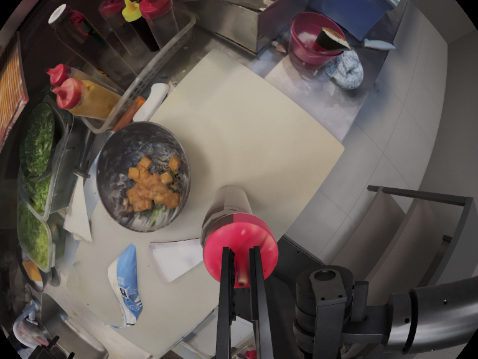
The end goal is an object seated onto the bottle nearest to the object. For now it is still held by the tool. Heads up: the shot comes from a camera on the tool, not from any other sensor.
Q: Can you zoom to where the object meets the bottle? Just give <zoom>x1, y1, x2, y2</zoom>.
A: <zoom>180, 160, 330, 310</zoom>
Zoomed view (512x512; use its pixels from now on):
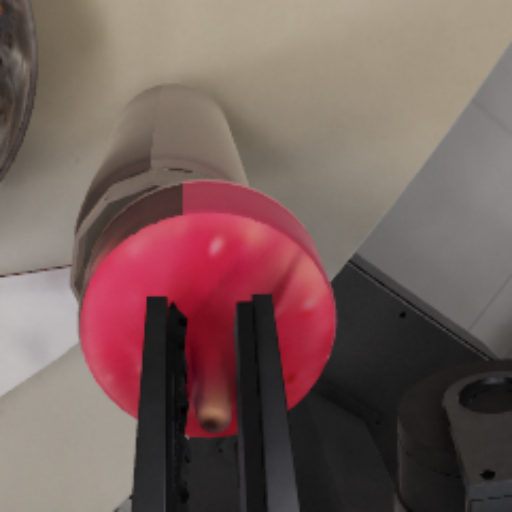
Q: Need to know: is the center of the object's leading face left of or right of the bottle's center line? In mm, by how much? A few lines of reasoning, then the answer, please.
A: Leading end at [204, 296], bottle at [167, 276]
Gap along the axis ≈ 16.8 mm
Pushed straight on, it lands at [203, 273]
Its miss has a component of 35.9 px right
Scale that way ≈ 3.62 px/mm
Offset = 35.9 / 3.62 = 9.9 mm
Answer: 9.9 mm right
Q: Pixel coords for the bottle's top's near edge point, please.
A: [166, 181]
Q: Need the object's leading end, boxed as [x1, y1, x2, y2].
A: [84, 179, 323, 398]
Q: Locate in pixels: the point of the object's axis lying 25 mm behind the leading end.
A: [207, 339]
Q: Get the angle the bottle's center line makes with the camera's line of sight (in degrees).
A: 21
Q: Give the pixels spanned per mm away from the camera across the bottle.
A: 3.3
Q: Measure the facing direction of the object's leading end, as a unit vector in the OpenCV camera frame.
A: [-0.02, -0.05, 1.00]
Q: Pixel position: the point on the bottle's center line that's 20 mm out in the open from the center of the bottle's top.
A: [165, 304]
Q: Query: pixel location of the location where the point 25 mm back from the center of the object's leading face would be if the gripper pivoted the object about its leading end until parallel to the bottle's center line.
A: [208, 339]
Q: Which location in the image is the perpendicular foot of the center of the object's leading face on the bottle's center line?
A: [165, 299]
